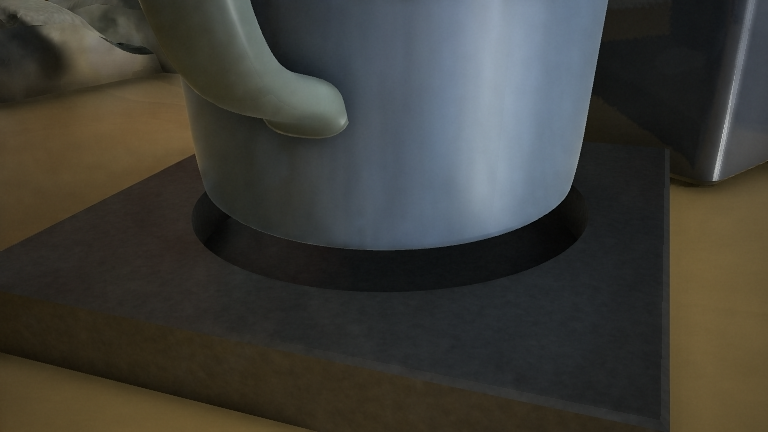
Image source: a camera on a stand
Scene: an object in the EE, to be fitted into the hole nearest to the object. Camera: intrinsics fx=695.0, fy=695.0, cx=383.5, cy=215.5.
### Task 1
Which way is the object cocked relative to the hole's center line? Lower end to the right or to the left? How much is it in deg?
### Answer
0°
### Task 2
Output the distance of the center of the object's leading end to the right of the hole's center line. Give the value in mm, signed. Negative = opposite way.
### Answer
-0.3
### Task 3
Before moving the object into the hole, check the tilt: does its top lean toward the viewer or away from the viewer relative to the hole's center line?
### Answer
Toward
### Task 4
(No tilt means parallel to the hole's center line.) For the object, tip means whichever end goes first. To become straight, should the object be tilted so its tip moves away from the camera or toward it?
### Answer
It should be tilted so its tip moves toward the camera.
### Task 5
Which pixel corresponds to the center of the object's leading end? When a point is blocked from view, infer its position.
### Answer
(387, 165)
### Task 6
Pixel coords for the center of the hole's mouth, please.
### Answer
(389, 197)
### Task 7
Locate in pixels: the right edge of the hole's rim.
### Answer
(582, 194)
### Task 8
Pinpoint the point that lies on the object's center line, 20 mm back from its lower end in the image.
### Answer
(386, 74)
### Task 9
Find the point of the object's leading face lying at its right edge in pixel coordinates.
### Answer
(567, 164)
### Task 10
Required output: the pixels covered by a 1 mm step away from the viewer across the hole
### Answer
1.7
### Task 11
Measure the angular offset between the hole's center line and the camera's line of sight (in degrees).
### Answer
68
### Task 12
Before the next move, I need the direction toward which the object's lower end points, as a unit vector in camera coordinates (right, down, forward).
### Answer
[0.01, 0.90, 0.44]
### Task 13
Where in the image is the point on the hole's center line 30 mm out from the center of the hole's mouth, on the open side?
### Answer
(387, 61)
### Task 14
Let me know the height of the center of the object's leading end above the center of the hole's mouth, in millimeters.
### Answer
7.7
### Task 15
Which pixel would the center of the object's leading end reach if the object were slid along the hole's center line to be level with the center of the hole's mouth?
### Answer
(388, 198)
